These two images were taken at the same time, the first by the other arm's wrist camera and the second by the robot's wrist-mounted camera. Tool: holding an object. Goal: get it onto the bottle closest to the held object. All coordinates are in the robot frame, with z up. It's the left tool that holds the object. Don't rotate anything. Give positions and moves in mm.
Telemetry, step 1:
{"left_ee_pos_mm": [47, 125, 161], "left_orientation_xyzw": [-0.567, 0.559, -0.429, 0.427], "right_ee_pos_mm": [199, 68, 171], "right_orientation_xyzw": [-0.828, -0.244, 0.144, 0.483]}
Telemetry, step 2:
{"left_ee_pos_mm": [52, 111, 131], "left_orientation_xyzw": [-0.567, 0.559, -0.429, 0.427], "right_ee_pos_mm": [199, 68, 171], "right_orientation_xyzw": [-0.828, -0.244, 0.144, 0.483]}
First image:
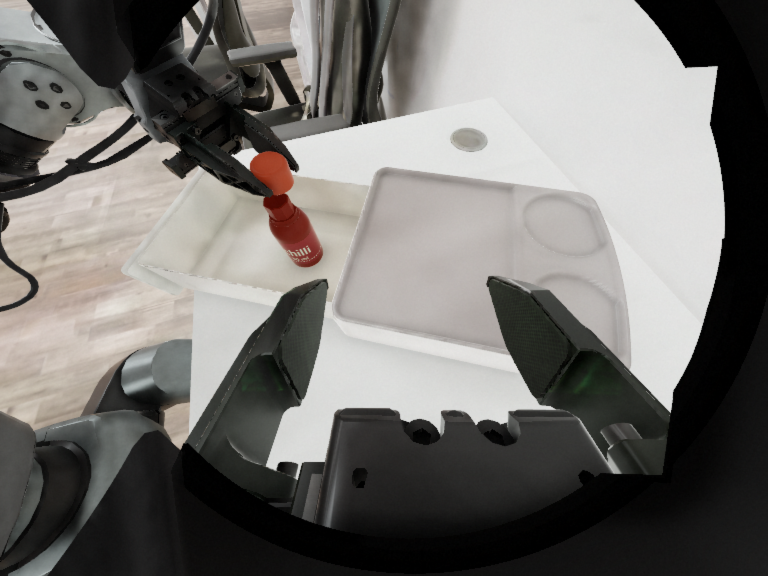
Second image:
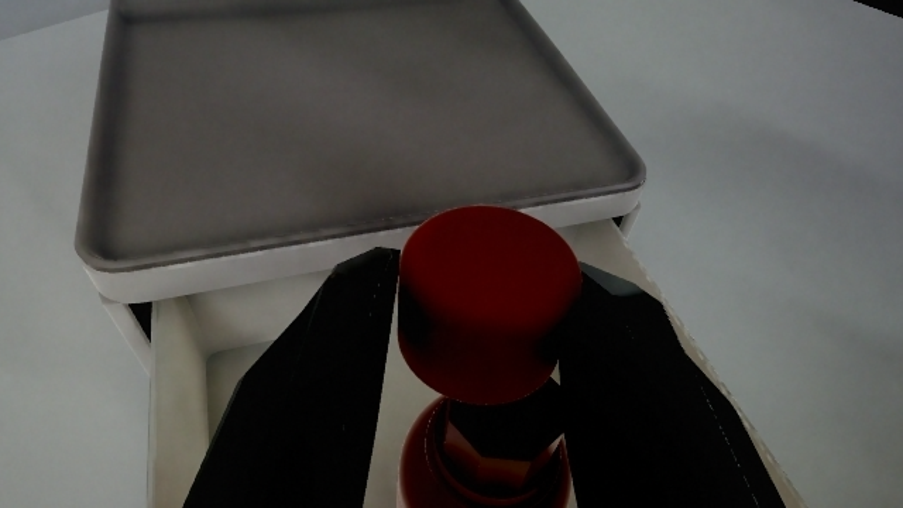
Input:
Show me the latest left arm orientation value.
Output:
[-0.567, 0.559, -0.429, 0.427]
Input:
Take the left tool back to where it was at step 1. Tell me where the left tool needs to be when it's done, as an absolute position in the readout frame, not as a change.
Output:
[47, 125, 161]
